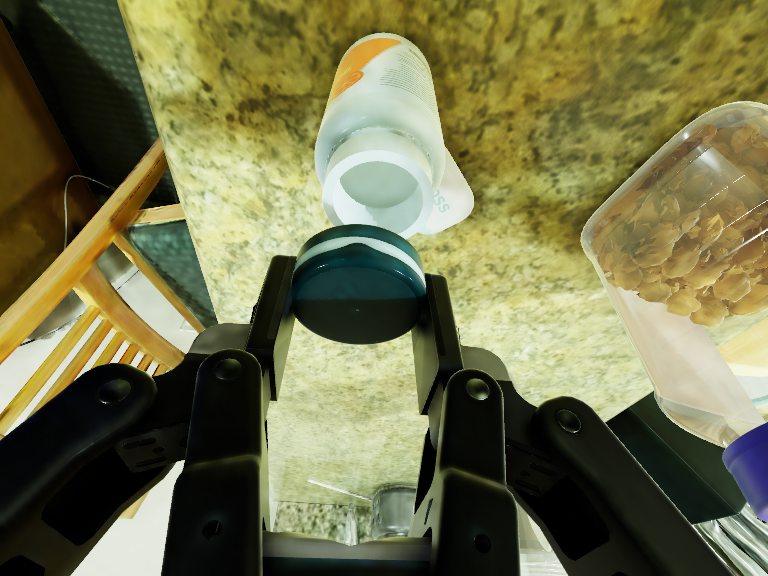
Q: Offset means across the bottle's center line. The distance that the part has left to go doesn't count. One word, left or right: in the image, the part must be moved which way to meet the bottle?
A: right

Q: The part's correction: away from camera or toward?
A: Toward the camera.
